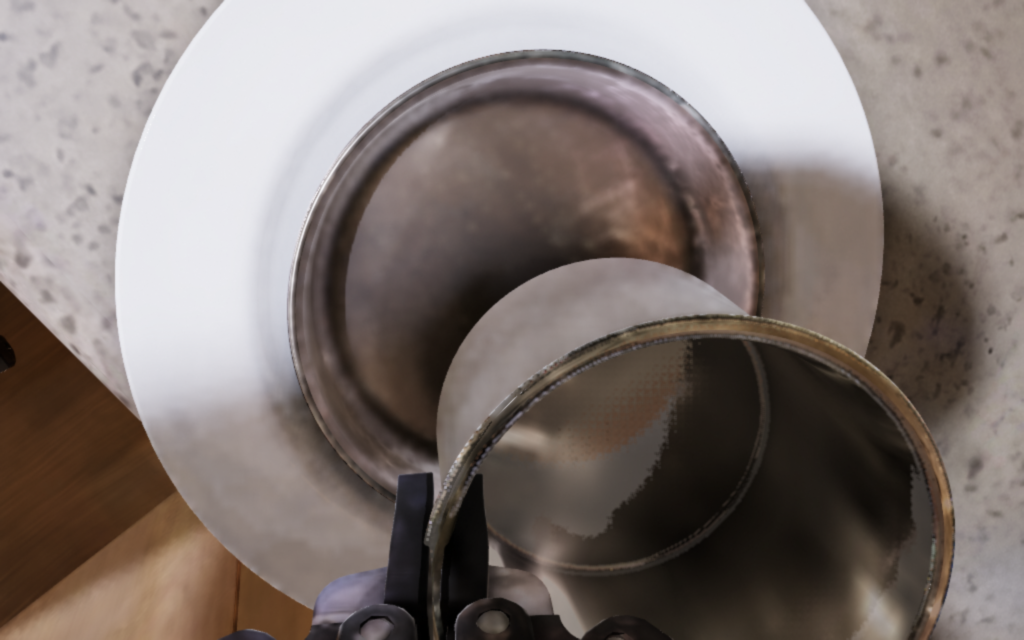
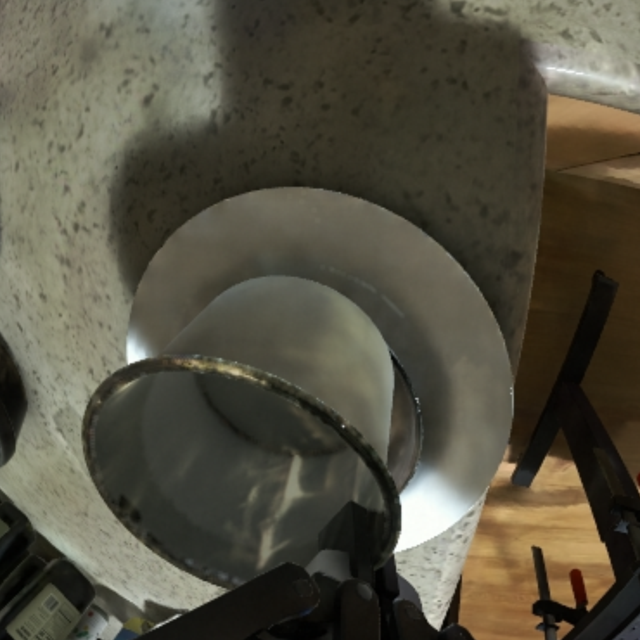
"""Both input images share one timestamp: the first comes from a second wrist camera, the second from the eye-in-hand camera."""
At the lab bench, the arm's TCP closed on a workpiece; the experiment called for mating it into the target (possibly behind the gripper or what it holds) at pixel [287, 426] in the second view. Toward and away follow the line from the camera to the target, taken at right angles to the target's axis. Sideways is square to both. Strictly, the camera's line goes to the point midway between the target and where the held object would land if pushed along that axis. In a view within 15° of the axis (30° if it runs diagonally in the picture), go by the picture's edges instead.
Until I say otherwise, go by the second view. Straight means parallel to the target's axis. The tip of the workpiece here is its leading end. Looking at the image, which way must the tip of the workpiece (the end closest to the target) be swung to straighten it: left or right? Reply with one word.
right

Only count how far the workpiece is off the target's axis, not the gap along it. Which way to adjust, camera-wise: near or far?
Far.

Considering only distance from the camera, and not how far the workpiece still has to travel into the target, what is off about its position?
It is too close to the camera

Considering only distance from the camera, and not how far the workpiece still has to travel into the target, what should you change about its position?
Move it farther from the camera
